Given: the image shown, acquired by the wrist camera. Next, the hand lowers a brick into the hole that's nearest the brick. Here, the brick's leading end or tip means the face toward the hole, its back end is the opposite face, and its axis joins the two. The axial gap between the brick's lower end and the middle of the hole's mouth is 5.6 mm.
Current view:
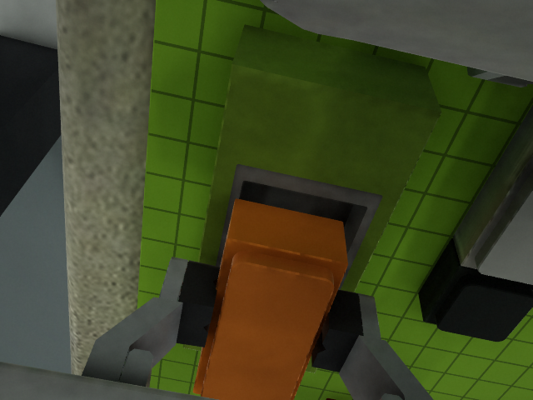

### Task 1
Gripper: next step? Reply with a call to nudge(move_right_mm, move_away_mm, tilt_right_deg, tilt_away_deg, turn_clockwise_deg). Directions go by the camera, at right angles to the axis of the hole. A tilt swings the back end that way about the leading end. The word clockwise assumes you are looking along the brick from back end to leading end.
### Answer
nudge(3.9, -2.2, -1, 6, 0)
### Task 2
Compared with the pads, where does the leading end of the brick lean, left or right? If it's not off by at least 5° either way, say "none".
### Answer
none
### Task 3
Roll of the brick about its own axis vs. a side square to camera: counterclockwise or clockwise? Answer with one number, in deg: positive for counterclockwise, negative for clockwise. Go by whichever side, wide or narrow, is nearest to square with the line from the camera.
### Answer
-9
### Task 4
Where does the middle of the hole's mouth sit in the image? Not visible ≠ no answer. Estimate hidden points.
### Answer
(279,273)
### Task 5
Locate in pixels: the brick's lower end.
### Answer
(265,290)
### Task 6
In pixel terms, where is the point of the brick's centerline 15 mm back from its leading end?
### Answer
(262,325)
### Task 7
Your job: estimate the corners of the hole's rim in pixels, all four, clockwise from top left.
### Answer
(243,180), (368,207), (307,344), (210,325)
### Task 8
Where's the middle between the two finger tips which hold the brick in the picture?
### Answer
(268,287)
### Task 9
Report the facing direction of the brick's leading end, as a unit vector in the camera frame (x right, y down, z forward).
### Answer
[0.06, -0.54, 0.84]
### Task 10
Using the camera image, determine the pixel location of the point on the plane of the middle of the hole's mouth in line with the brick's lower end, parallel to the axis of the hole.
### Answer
(267,277)
